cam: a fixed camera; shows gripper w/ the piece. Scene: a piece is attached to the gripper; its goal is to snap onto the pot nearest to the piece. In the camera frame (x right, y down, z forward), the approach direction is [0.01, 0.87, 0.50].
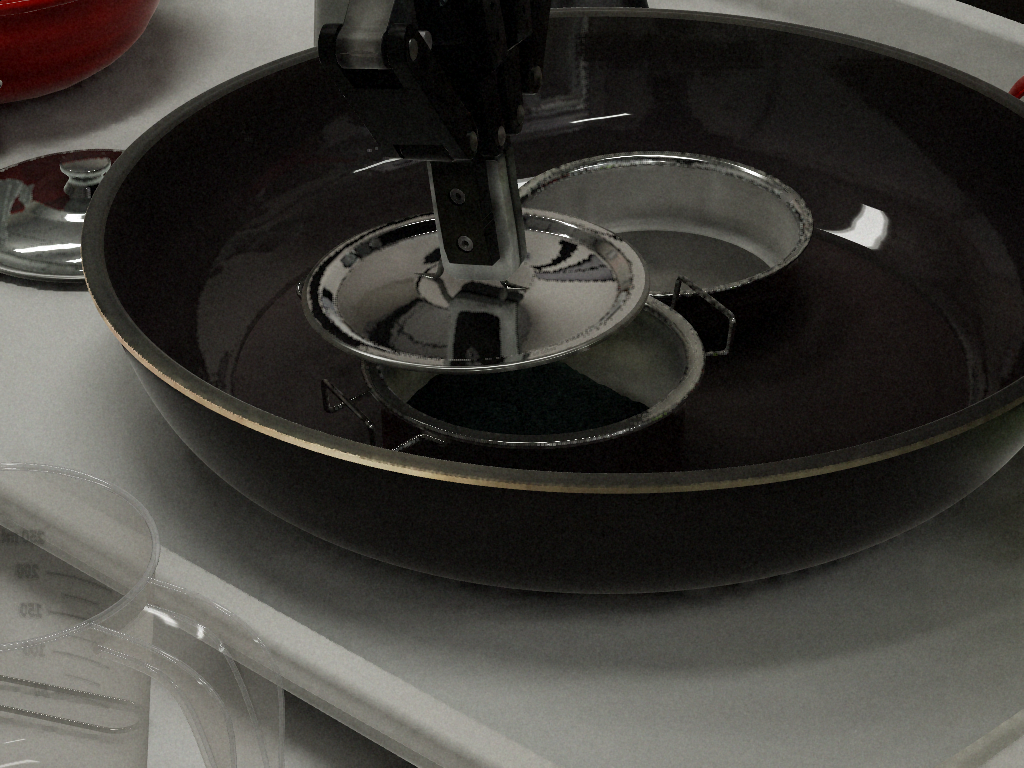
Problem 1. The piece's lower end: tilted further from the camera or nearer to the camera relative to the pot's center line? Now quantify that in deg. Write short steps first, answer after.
If it were straight, the piece would be seen about 61° from end-on
It's seen about 62° from end-on
Its upper end leans 62 - 61 = 1° further from the camera, so its lower end points nearer to the camera
Final answer: nearer, 1 deg
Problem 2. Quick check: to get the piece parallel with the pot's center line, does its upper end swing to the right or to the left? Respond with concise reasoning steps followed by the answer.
Lower end at [476, 294]
10 mm back along its center line: [474, 262]
If it were straight, that would be at [475, 263]
The difference has a component of 1.4 px to the left
At about 3.52 px/mm, that's 1.4 / 3.52 = 0.4 mm
Its upper end leans asin(0.4 / 10) = 2° that way, so its lower end points to the right
Final answer: right
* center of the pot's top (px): [532, 354]
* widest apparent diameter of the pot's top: 345 px
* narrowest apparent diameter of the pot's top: 169 px
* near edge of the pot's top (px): [534, 444]
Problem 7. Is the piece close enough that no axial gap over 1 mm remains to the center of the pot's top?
no
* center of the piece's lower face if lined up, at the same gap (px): [532, 293]
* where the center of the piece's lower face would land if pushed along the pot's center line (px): [477, 355]
